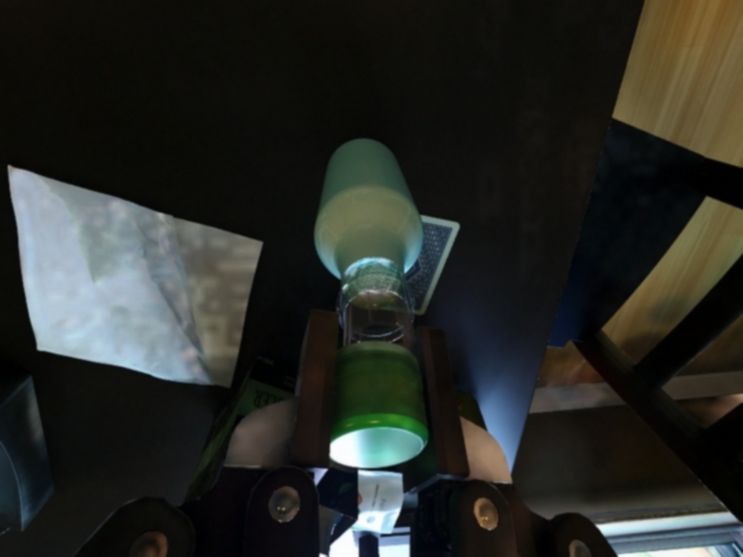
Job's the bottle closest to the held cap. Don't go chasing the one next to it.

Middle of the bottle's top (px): (379, 348)
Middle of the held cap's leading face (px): (370, 369)
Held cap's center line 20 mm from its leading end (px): (375, 446)
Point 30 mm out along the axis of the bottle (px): (389, 452)
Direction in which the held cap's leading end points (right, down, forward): [-0.05, -0.66, 0.74]

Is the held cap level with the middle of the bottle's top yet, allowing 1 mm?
No
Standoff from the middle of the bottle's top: 5.5 mm
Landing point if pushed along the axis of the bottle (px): (369, 354)
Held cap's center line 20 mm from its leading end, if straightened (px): (374, 439)

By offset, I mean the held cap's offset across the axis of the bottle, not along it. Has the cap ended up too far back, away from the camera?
Yes

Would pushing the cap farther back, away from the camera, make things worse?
Yes

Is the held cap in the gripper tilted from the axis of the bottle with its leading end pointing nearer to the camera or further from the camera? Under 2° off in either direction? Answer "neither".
Nearer
